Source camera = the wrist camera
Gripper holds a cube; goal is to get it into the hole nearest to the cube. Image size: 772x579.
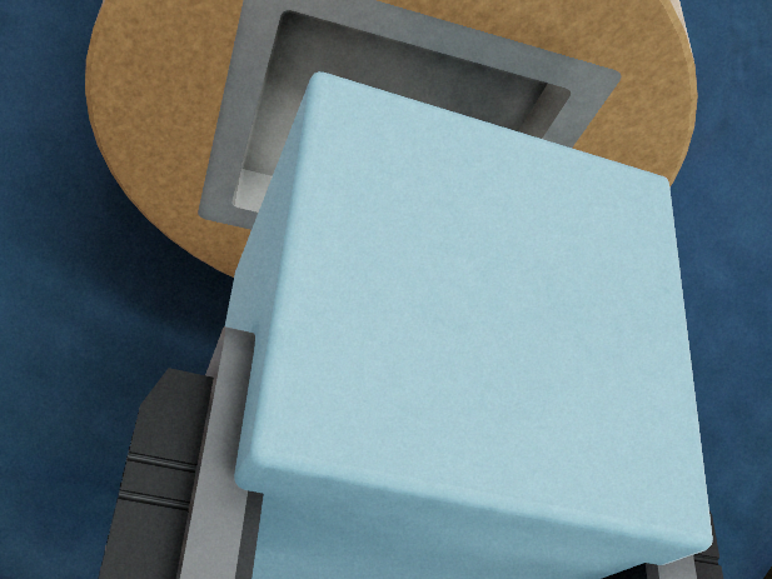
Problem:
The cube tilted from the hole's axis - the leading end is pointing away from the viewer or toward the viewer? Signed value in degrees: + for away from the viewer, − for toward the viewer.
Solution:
-3.5
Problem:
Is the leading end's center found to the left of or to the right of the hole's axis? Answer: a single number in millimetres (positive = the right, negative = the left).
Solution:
7.5
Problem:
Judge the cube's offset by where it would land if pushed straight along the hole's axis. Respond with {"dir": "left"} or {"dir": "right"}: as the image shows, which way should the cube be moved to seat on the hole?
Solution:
{"dir": "left"}
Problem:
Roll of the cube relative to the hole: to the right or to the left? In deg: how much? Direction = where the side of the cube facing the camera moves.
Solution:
right, 2.0°
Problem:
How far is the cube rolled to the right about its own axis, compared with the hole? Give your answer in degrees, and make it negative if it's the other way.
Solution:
2.0
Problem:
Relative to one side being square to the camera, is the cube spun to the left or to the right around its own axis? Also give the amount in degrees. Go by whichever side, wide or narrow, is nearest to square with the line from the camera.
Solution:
right, 20.1°
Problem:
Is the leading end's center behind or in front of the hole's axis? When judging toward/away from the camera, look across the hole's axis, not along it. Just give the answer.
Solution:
in front
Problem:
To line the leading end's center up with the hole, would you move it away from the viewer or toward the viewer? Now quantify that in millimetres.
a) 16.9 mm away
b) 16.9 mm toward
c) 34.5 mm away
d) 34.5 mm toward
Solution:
a
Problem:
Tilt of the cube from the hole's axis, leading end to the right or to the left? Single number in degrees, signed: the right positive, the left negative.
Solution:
1.8
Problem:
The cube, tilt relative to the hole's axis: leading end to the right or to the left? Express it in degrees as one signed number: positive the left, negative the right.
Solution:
-1.8
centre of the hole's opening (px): (386, 153)
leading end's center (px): (429, 227)
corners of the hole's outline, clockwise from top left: (282, 8), (573, 90), (462, 259), (230, 206)
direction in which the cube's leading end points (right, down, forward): [0.08, -0.86, 0.51]
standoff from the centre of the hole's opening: 31.4 mm
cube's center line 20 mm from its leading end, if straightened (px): (427, 340)
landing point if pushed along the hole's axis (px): (431, 85)
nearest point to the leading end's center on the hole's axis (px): (379, 290)
